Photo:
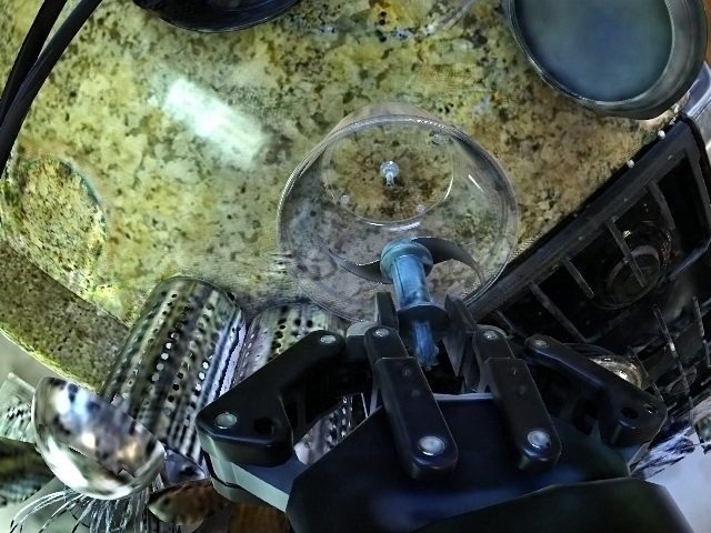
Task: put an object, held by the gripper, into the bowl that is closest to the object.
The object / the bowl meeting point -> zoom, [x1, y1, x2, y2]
[200, 10, 630, 440]
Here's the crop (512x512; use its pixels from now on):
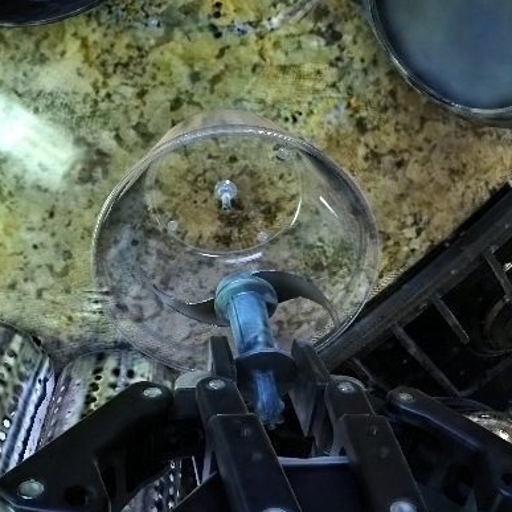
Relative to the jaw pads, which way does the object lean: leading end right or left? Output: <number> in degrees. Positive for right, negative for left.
-1
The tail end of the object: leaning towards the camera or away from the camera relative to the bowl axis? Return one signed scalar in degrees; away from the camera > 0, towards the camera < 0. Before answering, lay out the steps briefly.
If it were straight, the object would be seen about 36° from end-on
It's seen about 36° from end-on
Its tail end leans 36 - 36 = 0°
So: 0
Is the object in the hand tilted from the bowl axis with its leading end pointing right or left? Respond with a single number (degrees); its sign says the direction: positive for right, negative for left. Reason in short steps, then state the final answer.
Leading end at (244, 292)
50 mm back along its center line: (256, 368)
If it were straight, that would be at (255, 369)
The difference has a component of 1.5 px right
At about 2.61 px/mm, that's 1.5 / 2.61 = 0.6 mm
Its tail end leans asin(0.6 / 50) = 1° that way, so its leading end points left
So: -1
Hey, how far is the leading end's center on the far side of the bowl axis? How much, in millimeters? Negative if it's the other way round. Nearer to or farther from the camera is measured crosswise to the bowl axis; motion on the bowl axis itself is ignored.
9.4
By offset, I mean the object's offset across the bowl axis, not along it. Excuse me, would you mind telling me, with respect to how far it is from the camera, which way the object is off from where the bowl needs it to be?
Too far from the camera
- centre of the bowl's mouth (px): (237, 274)
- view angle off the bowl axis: 34°
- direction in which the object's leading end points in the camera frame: [0.01, -0.60, 0.80]
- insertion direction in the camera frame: [0.02, -0.61, 0.79]
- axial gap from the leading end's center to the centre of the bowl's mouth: 2.2 mm
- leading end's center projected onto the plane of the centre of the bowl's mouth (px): (243, 289)
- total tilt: 1°
